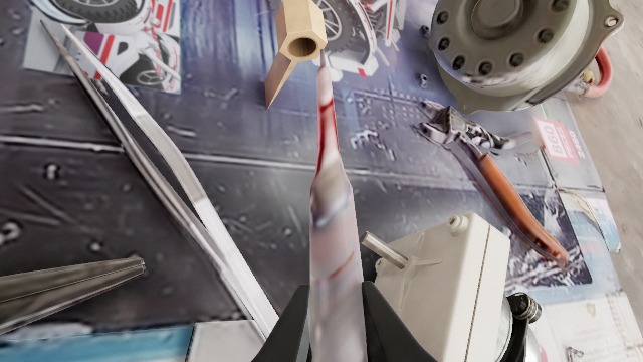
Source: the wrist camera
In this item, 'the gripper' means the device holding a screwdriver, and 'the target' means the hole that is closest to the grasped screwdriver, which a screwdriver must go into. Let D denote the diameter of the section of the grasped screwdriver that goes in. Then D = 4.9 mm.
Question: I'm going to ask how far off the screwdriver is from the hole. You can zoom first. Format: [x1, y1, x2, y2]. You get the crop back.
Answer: [260, 10, 370, 120]
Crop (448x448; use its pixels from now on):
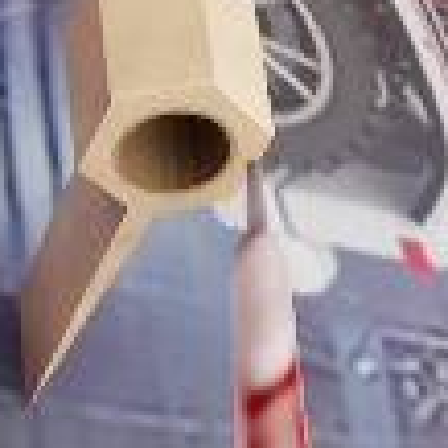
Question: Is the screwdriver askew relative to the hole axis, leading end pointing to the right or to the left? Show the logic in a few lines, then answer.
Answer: Leading end at [253, 163]
20 mm back along its center line: [264, 336]
If it were straight, that would be at [281, 344]
The difference has a component of 15.6 px to the left
At about 11.37 px/mm, that's 15.6 / 11.37 = 1.4 mm
Its rear end leans asin(1.4 / 20) = 4° that way, so its leading end points to the right
Final answer: right
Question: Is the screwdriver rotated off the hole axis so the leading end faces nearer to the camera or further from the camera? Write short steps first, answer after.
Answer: If it were straight, the screwdriver would be seen about 50° from end-on
It's seen about 46° from end-on
Its rear end leans 50 - 46 = 4° nearer to the camera, so its leading end points further from the camera
Final answer: further
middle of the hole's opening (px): [174, 153]
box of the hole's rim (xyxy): [118, 113, 230, 190]
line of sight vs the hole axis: 50°
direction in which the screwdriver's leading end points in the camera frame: [-0.05, -0.90, 0.43]
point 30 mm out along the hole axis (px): [211, 430]
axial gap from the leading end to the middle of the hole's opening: 2.2 mm
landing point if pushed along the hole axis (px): [250, 144]
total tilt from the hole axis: 6°
